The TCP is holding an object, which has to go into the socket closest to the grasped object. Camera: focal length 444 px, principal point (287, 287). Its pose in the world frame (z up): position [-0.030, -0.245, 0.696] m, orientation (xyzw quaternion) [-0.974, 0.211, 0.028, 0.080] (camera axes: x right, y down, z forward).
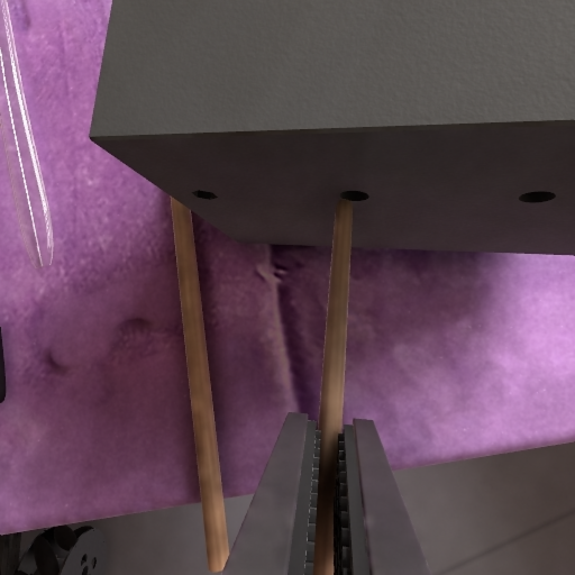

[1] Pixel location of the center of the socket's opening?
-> (354, 196)

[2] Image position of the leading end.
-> (344, 200)

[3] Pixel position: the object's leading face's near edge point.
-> (344, 197)

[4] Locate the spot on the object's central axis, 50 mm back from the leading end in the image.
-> (330, 413)

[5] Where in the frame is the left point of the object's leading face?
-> (336, 199)

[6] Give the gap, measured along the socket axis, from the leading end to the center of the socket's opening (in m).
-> 0.0019 m

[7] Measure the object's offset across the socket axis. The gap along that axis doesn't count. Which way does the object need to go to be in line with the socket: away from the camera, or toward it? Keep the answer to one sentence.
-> It needs to go away from the camera.

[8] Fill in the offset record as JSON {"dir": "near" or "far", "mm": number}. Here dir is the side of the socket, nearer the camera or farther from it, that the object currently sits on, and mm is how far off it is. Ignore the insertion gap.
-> {"dir": "near", "mm": 1.9}

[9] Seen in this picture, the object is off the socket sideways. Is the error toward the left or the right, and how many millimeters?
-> Toward the left, 2.2 mm

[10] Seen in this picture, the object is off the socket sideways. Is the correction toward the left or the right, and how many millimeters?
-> Toward the right, 2.2 mm

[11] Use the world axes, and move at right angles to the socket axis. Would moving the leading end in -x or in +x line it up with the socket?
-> +x

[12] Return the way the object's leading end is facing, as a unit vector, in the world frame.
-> [0.48, 0.88, 0.01]

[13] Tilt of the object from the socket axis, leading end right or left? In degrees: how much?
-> left, 1 degree

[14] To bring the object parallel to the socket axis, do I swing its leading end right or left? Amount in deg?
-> right, 1 degree

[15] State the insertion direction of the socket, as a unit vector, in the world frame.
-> [0.50, 0.87, 0.00]

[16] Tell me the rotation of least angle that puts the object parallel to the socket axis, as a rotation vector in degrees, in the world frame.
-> [0, 0, -1]
